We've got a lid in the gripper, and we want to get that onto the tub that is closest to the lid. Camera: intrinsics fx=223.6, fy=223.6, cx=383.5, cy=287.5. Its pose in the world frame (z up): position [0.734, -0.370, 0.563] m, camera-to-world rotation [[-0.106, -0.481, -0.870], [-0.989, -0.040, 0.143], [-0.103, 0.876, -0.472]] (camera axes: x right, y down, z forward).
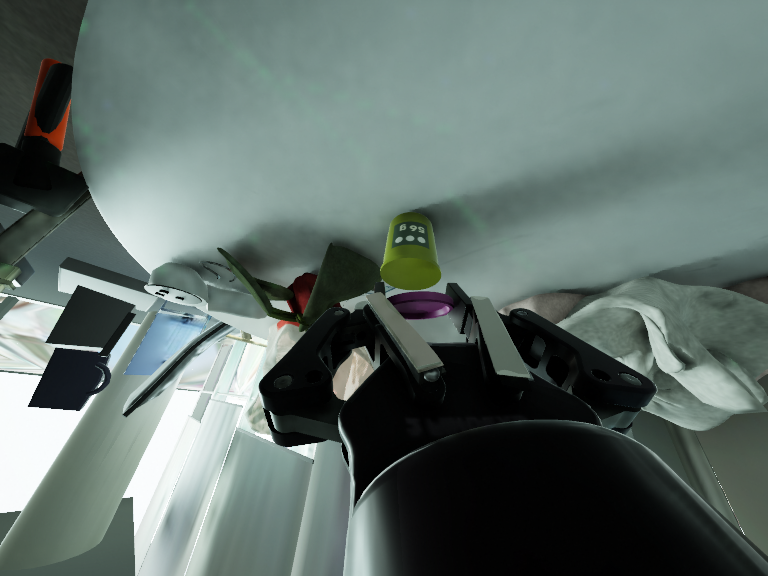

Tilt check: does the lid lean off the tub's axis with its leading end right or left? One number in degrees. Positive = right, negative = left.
-5

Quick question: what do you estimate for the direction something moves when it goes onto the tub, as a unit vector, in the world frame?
[0.00, 0.00, -1.00]

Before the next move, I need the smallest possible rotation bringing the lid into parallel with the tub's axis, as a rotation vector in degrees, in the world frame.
[-5, 8, 0]

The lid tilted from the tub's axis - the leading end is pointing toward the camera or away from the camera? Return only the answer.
Toward

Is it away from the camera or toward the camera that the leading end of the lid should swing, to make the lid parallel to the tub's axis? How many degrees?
Away, 7°

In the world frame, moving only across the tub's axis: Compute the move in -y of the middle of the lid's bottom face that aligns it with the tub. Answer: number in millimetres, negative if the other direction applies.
-6

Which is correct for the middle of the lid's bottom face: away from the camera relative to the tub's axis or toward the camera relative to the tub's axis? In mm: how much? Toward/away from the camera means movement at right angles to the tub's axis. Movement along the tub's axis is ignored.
Away, 1 mm

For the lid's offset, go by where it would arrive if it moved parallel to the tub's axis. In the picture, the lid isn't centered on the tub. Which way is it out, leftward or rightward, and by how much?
Rightward, 6 mm

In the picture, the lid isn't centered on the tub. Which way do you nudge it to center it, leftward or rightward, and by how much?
Leftward, 6 mm
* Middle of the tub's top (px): [410, 276]
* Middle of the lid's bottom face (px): [417, 303]
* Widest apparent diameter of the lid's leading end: 71 px
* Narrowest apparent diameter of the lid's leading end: 21 px
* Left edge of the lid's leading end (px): [382, 304]
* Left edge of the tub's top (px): [379, 274]
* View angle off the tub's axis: 58°
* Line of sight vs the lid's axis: 73°
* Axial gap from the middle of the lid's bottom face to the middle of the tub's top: 22 mm
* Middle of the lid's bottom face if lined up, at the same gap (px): [408, 302]
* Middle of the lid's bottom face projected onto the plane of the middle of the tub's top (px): [418, 276]
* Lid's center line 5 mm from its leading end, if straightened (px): [417, 309]
